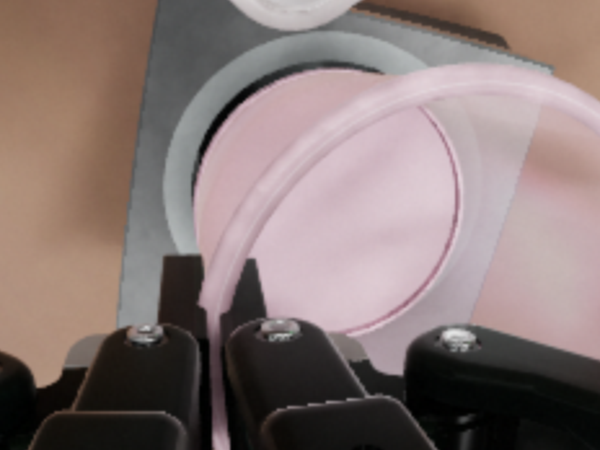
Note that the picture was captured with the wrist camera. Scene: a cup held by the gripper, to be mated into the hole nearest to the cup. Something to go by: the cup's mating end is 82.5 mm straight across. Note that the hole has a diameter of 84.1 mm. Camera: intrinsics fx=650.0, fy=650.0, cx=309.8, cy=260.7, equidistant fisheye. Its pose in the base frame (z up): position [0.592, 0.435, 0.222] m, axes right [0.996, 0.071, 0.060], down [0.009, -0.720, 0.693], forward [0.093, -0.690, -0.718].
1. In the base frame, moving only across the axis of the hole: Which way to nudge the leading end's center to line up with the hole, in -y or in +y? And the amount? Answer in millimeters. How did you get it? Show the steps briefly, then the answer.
Move right ≈ -0.8 mm, along [0.95, 0.29, -0.09]
Move away from the camera ≈ -0.4 mm, along [0.31, -0.90, 0.30]
y: -0.8 × 0.29 + -0.4 × -0.9 = 0.1 mm
So: 0.1 mm +y
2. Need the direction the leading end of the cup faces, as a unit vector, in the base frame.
[-0.13, -0.43, -0.89]
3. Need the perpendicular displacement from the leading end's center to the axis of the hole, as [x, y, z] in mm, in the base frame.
[-0.9, 0.2, -0.1]
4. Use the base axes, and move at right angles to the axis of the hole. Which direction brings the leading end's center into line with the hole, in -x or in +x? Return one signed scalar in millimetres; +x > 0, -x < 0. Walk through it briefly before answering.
Move right ≈ -0.8 mm, along [0.95, 0.29, -0.09]
Move away from the camera ≈ -0.4 mm, along [0.31, -0.90, 0.30]
x: -0.8 × 0.95 + -0.4 × 0.31 = -0.9 mm
So: -0.9
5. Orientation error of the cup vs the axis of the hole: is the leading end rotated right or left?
Left
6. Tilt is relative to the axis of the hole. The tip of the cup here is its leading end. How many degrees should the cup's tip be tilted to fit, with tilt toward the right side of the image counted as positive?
10°
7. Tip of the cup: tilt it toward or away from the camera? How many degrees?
Toward, 5°
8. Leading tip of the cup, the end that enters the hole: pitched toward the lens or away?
Away
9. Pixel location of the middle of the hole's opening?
(326, 195)
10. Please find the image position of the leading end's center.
(332, 208)
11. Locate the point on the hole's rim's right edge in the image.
(455, 160)
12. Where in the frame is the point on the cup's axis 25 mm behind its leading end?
(356, 230)
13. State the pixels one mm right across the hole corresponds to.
3.2
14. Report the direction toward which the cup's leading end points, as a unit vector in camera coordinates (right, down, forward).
[-0.22, -0.31, 0.93]
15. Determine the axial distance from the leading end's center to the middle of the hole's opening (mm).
10.6
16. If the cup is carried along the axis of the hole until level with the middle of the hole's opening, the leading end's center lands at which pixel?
(329, 196)
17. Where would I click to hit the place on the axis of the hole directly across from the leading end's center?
(329, 207)
